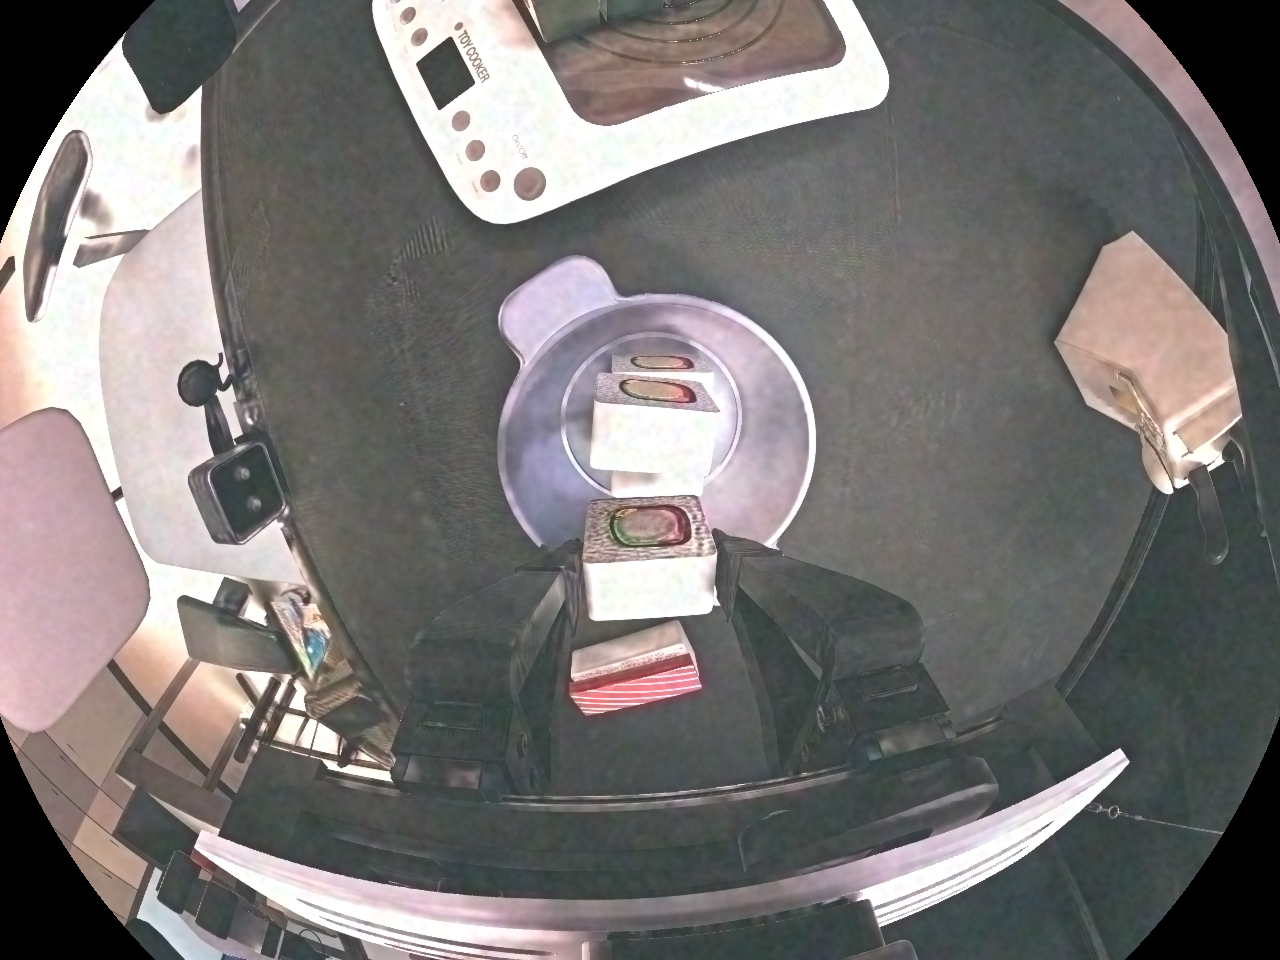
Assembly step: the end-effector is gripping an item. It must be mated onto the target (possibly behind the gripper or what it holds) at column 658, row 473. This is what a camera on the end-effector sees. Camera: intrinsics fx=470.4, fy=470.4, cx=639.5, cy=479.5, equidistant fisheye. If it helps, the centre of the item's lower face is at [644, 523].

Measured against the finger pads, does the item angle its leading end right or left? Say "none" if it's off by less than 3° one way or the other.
none
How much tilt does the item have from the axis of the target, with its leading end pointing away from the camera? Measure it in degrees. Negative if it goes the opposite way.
1
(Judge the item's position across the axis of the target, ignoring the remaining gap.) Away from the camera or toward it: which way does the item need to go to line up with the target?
toward
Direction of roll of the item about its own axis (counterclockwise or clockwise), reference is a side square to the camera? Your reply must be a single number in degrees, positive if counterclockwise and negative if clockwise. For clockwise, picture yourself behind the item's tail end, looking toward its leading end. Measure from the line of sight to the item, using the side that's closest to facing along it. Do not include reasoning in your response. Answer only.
-5
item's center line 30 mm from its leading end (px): [650, 575]
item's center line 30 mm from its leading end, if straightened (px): [650, 576]
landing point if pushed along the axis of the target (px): [639, 489]
